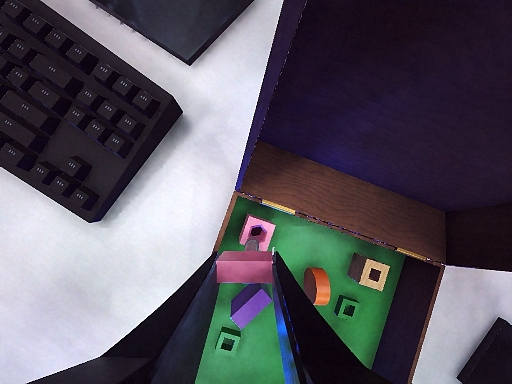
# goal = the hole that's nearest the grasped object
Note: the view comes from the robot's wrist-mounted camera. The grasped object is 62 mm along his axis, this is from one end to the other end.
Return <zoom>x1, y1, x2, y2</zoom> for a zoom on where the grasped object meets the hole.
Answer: <zoom>200, 190, 300, 290</zoom>
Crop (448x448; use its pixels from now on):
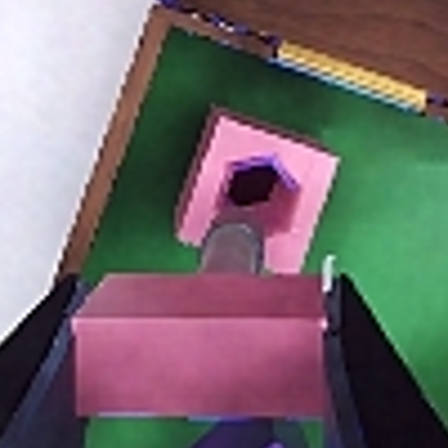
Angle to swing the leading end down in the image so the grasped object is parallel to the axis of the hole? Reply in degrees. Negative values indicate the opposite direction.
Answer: -1
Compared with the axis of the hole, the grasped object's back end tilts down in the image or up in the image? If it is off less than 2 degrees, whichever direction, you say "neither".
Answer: neither
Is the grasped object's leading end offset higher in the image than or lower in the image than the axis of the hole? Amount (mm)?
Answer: 5.3 mm lower
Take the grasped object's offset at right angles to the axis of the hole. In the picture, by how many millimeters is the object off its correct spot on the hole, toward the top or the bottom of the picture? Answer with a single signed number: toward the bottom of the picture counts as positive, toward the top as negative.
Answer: +5.3 mm
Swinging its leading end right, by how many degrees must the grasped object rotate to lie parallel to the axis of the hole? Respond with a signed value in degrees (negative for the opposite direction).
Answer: -9
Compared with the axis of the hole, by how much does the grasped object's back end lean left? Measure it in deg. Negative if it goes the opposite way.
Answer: 9
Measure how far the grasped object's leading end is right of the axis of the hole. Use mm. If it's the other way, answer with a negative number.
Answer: -5.1
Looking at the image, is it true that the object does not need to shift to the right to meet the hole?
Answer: No
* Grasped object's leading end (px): (236, 236)
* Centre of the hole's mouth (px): (258, 198)
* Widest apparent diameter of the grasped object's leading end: 60 px
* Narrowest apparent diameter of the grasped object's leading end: 59 px
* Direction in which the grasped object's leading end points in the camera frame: [0.05, 0.03, 1.00]
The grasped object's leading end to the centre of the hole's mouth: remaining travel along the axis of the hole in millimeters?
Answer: Unclear when looking along the axis: about 0 to 18 mm. A look from the side would help.
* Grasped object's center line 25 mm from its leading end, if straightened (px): (249, 275)
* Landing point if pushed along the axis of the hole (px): (233, 225)
